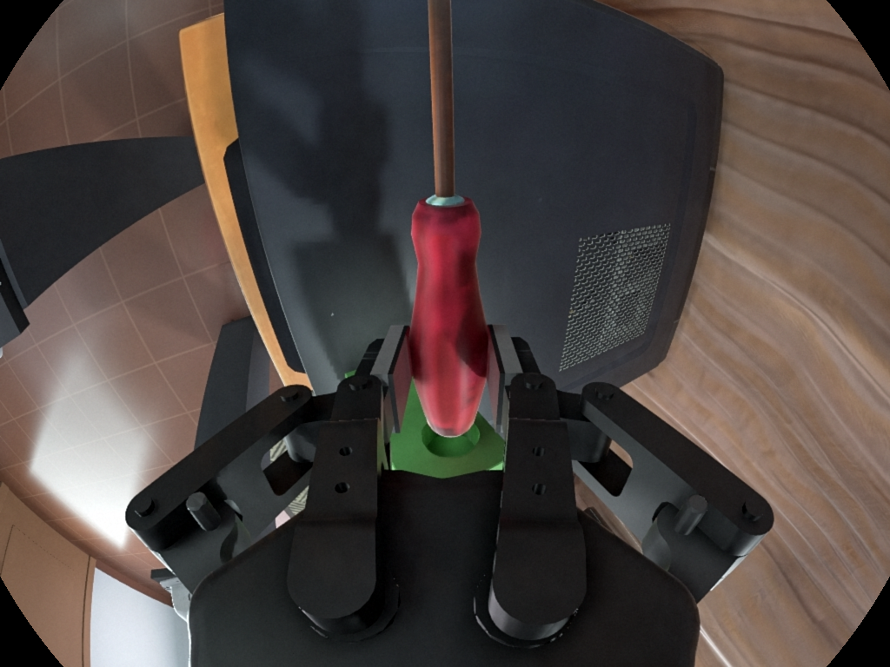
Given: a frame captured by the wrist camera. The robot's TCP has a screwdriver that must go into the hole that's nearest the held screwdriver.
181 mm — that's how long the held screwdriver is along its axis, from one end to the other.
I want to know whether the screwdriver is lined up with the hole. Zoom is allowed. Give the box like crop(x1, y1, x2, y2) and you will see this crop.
crop(280, 240, 590, 550)
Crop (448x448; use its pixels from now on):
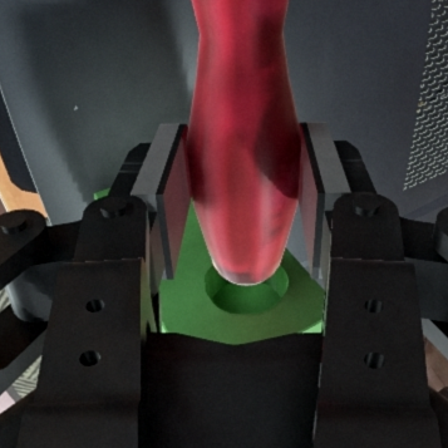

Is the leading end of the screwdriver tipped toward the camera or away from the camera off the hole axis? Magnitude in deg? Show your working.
If it were straight, the screwdriver would be seen about 41° from end-on
It's seen about 40° from end-on
Its rear end leans 41 - 40 = 1° toward the camera, so its leading end points away from the camera
Final answer: away, 1°

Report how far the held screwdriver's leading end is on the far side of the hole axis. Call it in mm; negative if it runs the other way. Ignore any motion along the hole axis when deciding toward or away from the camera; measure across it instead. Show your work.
Leading end at x=246, y=267, hole at x=245, y=281
Gap along the axis ≈ 10.9 mm
Pushed straight in, it lands at x=247, y=288
Its miss has a component of 7.6 px toward the camera
Scale that way ≈ 2.3 px/mm
Offset = 7.6 / 2.3 = 3.3 mm
Final answer: -3.3

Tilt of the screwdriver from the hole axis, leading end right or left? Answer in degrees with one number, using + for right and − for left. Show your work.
Leading end at x=246, y=267
50 mm back along its center line: x=243, y=137
If it were straight, that would be at x=243, y=135
The difference has a component of 0.1 px right
At about 3.98 px/mm, that's 0.1 / 3.98 = 0.0 mm
Its rear end leans asin(0.0 / 50) = 0° that way
Final answer: 0

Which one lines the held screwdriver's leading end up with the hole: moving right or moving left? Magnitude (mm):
left, 0.5 mm

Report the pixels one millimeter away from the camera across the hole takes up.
2.3

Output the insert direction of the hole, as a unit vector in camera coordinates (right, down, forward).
[0.03, 0.83, 0.56]

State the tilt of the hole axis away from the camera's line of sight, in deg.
40°
